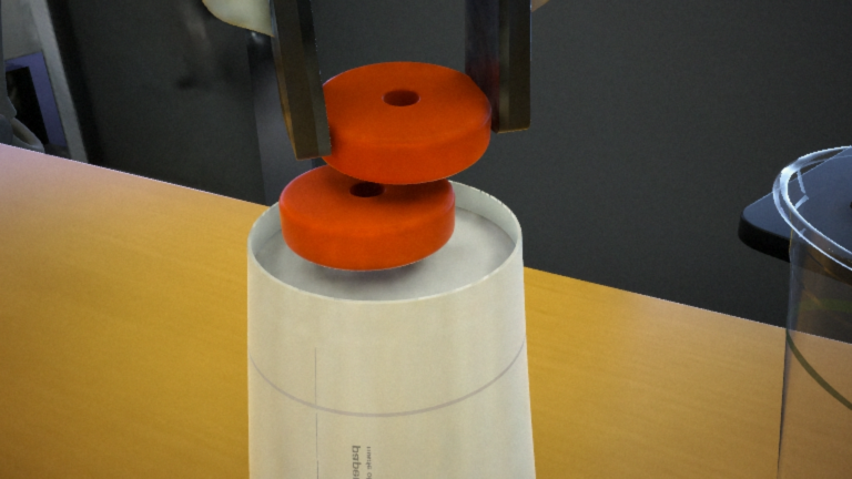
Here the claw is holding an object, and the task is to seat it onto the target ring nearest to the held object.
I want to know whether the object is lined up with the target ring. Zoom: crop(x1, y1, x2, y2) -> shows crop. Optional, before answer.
crop(170, 0, 610, 440)
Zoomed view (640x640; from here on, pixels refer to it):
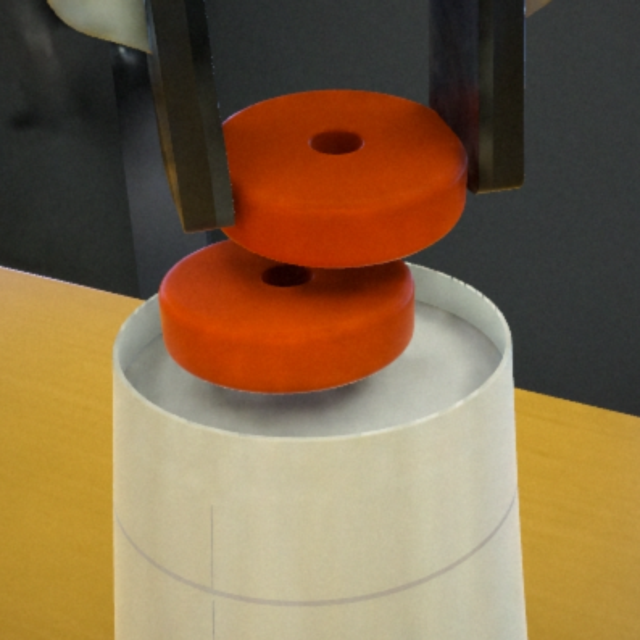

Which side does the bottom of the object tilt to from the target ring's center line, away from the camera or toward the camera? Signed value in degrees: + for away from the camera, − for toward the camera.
10

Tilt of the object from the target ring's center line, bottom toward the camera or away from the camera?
Away

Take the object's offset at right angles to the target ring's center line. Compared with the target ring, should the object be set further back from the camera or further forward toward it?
Further forward

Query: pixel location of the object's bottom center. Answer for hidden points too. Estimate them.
[337, 202]

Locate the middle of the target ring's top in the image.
[287, 274]

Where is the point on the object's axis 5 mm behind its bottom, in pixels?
[336, 171]

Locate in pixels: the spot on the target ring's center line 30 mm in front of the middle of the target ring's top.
[277, 67]

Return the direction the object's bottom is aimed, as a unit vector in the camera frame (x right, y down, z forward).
[0.00, 0.79, 0.62]

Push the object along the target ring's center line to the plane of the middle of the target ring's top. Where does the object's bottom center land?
[338, 258]
